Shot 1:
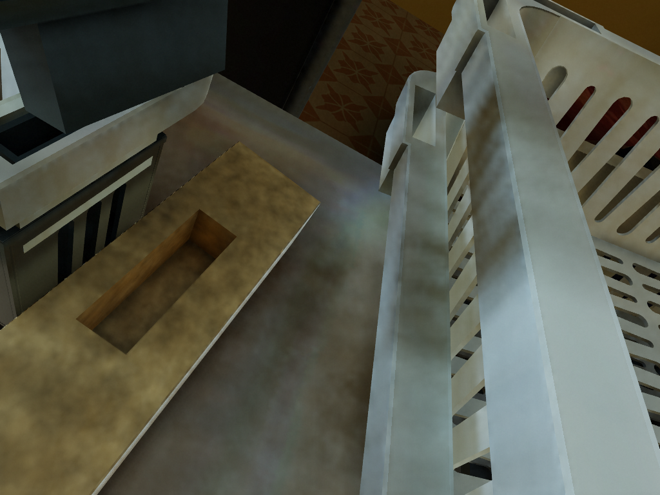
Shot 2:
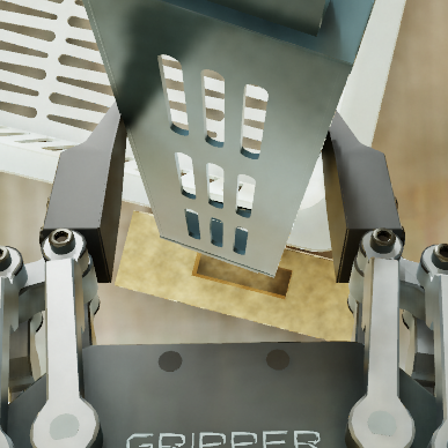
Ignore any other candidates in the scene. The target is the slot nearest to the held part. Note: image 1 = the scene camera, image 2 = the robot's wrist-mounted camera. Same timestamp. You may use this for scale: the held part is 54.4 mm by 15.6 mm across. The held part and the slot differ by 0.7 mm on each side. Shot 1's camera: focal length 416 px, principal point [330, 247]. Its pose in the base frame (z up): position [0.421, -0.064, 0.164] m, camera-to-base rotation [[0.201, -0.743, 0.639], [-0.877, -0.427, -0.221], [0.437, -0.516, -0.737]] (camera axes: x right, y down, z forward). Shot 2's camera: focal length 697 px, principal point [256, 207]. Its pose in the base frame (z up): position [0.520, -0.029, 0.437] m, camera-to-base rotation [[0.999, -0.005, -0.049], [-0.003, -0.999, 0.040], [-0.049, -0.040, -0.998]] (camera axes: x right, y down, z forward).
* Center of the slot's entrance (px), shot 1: [167, 271]
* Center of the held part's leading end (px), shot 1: [140, 86]
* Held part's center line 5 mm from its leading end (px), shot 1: [137, 60]
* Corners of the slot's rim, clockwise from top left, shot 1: [75, 319], [199, 209], [236, 236], [125, 354]
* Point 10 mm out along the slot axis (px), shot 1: [172, 256]
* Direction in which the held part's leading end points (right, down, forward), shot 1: [-0.22, 0.68, 0.70]
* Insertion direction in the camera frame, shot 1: [-0.44, 0.52, 0.74]
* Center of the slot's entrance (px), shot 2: [241, 273]
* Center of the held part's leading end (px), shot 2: [222, 251]
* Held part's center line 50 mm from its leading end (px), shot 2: [222, 222]
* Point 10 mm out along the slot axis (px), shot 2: [240, 273]
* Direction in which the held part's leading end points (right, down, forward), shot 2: [-0.05, 0.29, 0.96]
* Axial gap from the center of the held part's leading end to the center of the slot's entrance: 69 mm
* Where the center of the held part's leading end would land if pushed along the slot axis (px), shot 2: [234, 248]
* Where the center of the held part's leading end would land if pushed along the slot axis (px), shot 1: [118, 263]

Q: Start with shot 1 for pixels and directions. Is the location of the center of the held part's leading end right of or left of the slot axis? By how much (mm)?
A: Left, 15 mm

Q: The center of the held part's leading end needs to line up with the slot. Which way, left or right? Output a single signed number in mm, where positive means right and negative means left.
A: 15

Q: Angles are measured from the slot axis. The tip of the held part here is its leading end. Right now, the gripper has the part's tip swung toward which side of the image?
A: Right

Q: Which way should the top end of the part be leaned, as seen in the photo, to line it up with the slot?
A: Right

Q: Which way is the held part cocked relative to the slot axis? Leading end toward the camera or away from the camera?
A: Toward

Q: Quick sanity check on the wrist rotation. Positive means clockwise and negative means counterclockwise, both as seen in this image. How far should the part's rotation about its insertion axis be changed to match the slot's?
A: -5°

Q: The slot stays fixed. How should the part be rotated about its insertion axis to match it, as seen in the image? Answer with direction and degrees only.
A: counterclockwise 5 degrees

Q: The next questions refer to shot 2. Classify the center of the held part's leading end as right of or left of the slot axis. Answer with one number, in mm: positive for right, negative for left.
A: -4
